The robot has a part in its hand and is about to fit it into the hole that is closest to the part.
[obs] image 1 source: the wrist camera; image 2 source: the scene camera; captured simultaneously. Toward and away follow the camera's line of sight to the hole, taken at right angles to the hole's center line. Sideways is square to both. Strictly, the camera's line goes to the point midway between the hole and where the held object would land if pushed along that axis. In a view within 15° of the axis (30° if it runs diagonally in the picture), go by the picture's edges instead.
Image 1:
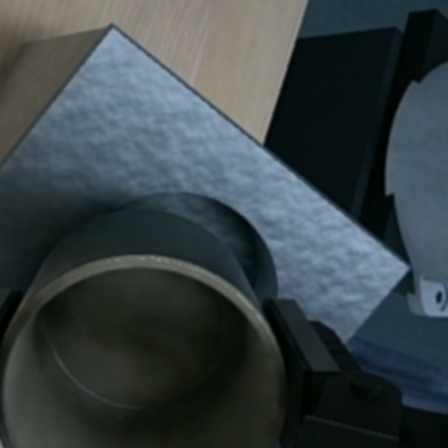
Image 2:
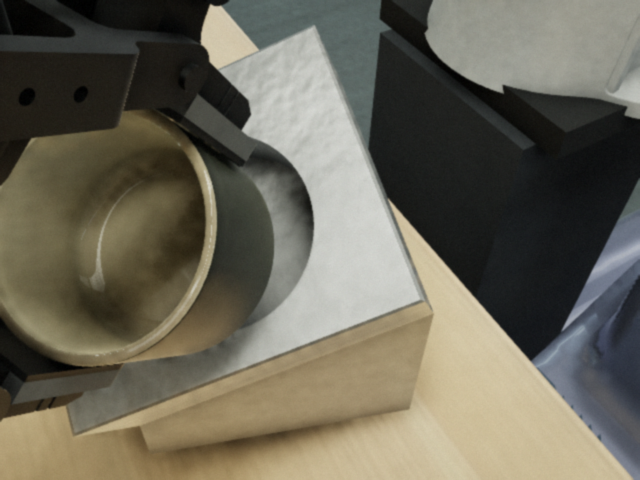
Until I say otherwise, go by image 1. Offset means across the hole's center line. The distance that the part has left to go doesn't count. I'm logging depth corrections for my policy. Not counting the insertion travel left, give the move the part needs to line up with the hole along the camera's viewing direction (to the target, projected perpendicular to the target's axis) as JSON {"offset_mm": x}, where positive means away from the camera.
{"offset_mm": 2.4}

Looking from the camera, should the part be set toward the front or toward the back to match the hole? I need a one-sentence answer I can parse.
It should be set toward the back.

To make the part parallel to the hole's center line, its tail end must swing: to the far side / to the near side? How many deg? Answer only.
0.9° to the far side

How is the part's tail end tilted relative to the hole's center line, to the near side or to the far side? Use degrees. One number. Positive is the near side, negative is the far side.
0.9

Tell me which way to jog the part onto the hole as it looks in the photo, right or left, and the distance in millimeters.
Right, 8.8 millimeters

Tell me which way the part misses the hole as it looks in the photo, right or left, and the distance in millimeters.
Left, 8.8 millimeters

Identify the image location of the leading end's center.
[140, 315]

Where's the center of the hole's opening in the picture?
[171, 296]

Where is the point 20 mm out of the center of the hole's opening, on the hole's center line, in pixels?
[180, 328]

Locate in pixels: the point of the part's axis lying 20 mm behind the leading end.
[140, 353]

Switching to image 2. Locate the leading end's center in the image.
[177, 250]

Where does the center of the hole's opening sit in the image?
[214, 231]

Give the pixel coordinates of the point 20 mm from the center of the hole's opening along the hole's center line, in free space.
[185, 215]

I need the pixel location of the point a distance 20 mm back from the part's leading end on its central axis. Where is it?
[137, 240]

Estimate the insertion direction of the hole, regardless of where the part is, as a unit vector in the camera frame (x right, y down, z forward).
[0.22, 0.19, 0.96]

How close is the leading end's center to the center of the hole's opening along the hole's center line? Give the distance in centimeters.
1.31 cm

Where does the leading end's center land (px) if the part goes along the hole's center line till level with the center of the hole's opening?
[196, 257]

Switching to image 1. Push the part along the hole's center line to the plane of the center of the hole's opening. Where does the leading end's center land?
[138, 296]

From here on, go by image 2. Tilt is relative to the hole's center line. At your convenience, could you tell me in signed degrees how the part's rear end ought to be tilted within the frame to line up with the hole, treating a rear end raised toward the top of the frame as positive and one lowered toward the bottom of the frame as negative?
+3.9°
